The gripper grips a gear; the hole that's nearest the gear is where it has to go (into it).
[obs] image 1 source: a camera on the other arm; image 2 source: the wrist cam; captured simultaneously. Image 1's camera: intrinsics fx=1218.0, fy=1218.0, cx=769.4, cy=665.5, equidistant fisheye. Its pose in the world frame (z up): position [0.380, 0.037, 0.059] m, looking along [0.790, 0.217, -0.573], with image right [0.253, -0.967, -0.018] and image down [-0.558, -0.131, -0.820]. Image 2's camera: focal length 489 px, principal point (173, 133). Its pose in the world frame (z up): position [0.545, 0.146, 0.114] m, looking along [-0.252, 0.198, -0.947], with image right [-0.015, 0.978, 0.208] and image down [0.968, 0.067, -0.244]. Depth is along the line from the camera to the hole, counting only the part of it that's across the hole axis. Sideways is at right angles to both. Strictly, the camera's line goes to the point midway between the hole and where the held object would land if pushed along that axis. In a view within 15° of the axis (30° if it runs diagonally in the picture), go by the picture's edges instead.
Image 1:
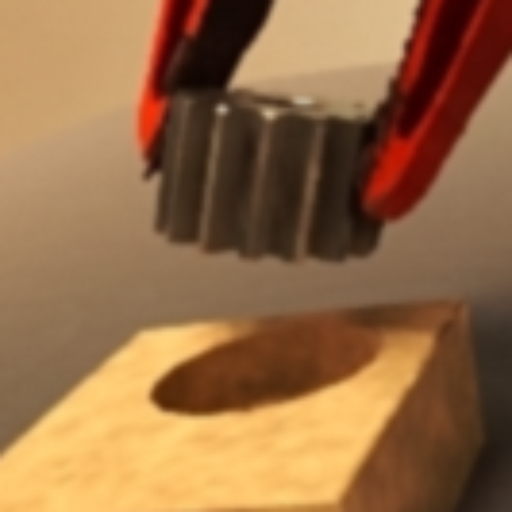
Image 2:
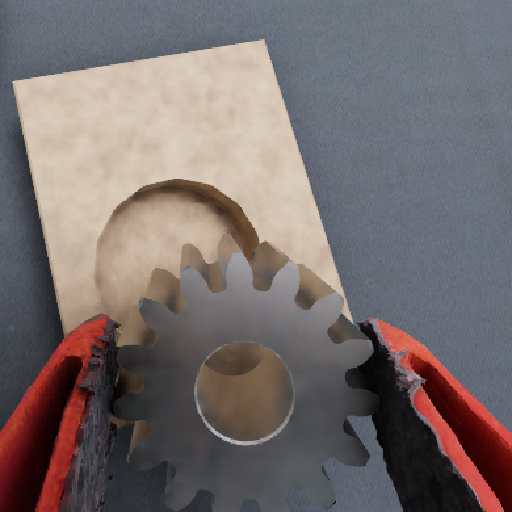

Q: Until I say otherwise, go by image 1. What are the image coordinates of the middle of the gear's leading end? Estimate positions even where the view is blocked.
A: (266, 236)
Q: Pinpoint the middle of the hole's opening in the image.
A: (265, 366)
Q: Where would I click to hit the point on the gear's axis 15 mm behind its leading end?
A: (277, 157)
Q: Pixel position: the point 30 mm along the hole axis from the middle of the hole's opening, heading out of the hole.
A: (236, 205)
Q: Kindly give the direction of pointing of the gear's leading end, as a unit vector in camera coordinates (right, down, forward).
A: [-0.26, 0.85, 0.46]
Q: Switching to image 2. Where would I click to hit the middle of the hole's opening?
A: (181, 265)
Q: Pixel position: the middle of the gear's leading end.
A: (231, 337)
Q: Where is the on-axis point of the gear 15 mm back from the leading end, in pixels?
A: (238, 366)
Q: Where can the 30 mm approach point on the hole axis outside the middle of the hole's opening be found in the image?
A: (216, 266)
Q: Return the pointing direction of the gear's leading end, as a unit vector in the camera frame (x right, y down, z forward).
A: [0.03, 0.08, 1.00]
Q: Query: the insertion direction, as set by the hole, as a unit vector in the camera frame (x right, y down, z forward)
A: [-0.21, 0.24, 0.95]
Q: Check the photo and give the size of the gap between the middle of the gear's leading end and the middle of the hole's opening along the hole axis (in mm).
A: 20.2
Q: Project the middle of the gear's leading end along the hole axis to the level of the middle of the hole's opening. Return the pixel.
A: (204, 325)
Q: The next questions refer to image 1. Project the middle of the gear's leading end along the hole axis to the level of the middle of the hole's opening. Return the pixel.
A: (283, 337)
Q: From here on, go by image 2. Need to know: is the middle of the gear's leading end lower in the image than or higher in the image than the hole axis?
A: Lower
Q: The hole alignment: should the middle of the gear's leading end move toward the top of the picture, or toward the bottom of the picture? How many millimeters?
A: 14.4 mm up
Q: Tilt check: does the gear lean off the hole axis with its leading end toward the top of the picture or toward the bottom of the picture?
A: Up
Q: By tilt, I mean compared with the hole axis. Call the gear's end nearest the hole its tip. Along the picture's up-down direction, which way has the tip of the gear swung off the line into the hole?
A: Upward
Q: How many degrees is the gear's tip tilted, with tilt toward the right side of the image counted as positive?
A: 14°
